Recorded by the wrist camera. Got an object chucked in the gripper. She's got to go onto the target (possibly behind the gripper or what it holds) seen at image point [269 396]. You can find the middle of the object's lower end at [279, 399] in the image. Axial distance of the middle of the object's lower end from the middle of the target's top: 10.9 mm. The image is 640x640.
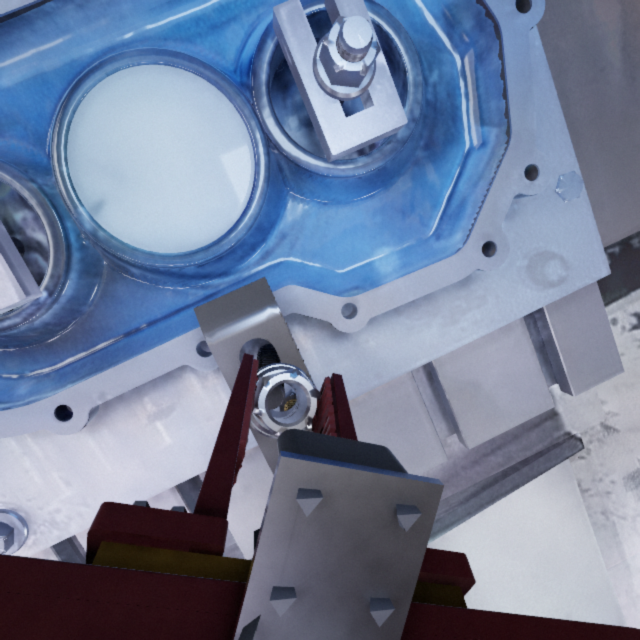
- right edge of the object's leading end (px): [315, 396]
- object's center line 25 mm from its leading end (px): [288, 403]
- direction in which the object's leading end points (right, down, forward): [-0.23, 0.14, 0.96]
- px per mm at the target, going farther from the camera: 2.1
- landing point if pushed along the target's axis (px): [278, 391]
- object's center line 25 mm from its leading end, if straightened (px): [281, 422]
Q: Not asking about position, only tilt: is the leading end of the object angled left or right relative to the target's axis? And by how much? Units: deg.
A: left, 7°
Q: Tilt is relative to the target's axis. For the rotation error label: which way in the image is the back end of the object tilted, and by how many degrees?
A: Right, 7°
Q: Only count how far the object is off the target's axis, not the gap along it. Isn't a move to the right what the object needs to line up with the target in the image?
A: No
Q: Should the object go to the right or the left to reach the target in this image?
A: The left
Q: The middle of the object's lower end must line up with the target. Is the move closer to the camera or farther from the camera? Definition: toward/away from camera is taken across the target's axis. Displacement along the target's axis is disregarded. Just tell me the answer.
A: farther
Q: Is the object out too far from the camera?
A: No
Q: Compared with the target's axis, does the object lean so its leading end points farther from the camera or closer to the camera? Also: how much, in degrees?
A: farther, 16°
